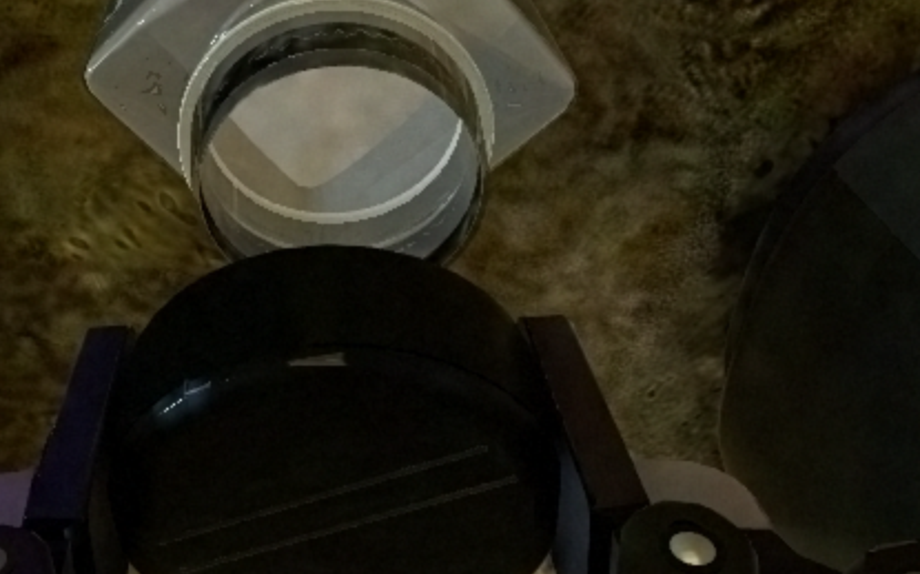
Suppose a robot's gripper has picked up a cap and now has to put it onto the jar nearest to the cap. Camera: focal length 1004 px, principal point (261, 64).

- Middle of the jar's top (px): (340, 191)
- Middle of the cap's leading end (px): (329, 393)
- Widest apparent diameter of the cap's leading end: 408 px
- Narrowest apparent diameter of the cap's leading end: 274 px
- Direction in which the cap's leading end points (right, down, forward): [0.02, -0.53, 0.85]
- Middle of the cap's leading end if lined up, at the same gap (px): (354, 342)
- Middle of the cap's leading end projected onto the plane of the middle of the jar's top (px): (319, 236)
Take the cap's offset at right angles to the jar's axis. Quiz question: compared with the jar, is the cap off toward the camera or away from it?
Away from it
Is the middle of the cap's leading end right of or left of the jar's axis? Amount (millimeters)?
3.9 mm left
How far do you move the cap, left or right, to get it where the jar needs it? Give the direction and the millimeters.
3.9 mm right
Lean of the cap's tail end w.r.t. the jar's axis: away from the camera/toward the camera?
Away
